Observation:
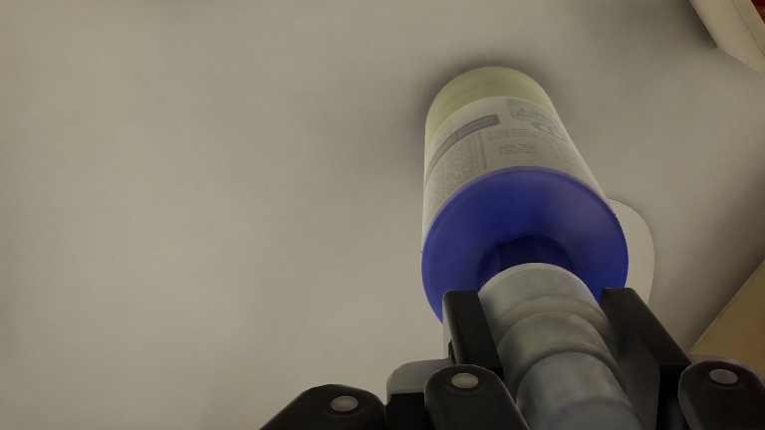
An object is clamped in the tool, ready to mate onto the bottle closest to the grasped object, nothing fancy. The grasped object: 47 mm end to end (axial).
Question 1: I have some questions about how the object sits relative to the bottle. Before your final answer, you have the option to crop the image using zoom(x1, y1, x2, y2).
zoom(380, 160, 650, 430)
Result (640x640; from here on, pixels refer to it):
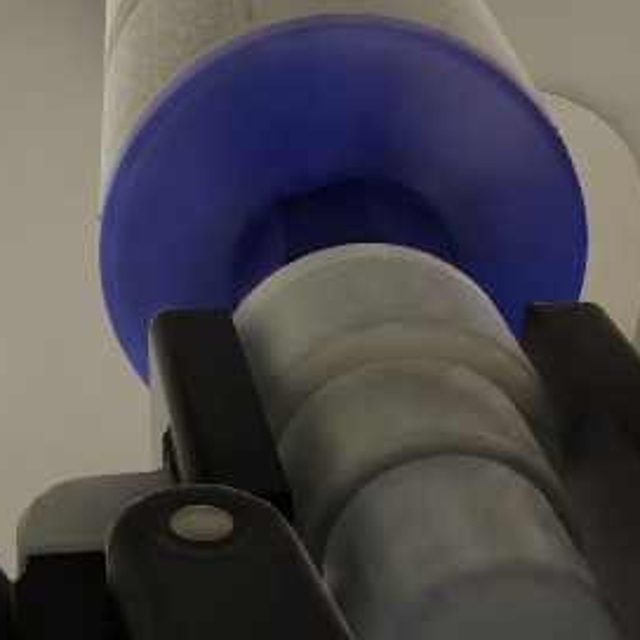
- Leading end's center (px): (360, 389)
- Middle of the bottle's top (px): (359, 342)
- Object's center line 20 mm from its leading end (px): (407, 491)
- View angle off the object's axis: 26°
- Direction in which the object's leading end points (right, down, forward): [-0.01, -0.28, 0.96]
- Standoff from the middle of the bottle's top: 13 mm
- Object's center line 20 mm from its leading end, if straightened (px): (388, 515)
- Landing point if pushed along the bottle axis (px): (345, 322)
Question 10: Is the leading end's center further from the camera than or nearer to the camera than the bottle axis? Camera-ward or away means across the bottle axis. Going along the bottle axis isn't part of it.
Nearer
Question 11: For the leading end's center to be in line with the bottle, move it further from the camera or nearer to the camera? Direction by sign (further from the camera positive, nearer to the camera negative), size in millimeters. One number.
2
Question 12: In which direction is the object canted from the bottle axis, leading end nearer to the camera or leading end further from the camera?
Further
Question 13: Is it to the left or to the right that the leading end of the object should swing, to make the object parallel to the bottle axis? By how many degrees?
Right, 5°
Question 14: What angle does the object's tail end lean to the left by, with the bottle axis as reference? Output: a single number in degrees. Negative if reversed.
-5
